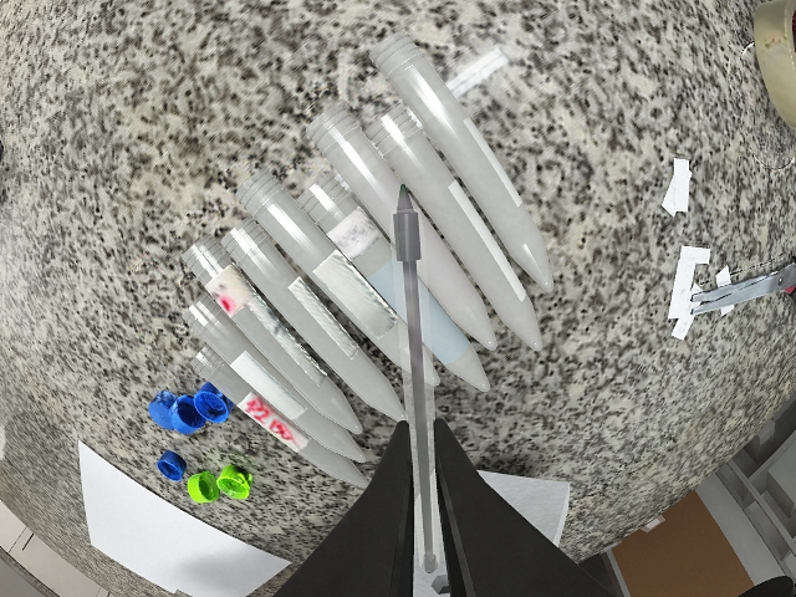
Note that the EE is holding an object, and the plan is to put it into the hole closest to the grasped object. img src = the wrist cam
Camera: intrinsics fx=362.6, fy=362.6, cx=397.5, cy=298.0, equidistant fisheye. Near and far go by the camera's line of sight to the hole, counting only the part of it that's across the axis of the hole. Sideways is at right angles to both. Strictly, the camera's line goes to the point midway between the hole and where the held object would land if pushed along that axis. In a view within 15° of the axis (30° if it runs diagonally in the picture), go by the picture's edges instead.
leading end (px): [429, 567]
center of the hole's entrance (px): [443, 584]
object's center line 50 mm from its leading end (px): [425, 490]
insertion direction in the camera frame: [0.28, 0.89, 0.35]
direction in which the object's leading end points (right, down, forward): [0.08, 0.96, 0.27]
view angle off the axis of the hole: 25 degrees
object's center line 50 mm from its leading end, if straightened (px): [395, 505]
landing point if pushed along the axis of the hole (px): [436, 579]
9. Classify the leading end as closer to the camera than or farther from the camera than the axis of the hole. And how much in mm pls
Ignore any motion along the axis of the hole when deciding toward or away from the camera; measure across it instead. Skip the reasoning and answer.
farther, 4.0 mm
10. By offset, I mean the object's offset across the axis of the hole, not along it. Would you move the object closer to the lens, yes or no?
Yes
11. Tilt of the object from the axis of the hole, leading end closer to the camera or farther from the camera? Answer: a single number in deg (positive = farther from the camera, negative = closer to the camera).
-2
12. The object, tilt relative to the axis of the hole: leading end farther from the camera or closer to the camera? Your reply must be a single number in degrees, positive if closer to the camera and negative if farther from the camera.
+2
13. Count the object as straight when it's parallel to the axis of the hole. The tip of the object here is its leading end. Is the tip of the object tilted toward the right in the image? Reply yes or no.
no
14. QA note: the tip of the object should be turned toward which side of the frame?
Right
